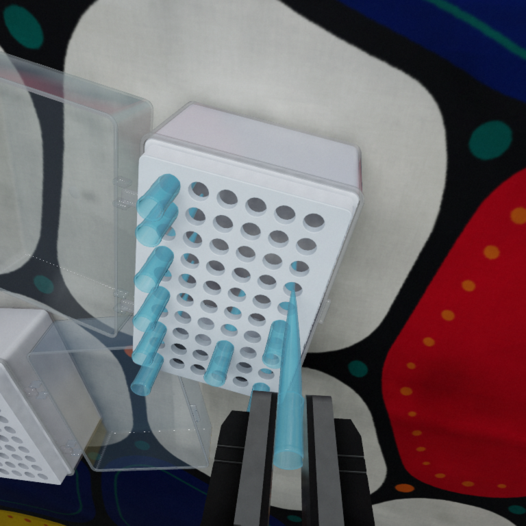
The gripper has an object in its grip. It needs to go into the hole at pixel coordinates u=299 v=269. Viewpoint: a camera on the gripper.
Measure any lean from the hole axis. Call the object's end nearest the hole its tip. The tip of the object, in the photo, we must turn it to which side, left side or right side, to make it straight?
right

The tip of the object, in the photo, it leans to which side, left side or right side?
left

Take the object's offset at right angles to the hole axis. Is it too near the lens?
No

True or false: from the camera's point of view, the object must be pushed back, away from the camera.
False

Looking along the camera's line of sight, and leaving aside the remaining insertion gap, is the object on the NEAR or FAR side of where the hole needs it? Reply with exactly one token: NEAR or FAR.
FAR
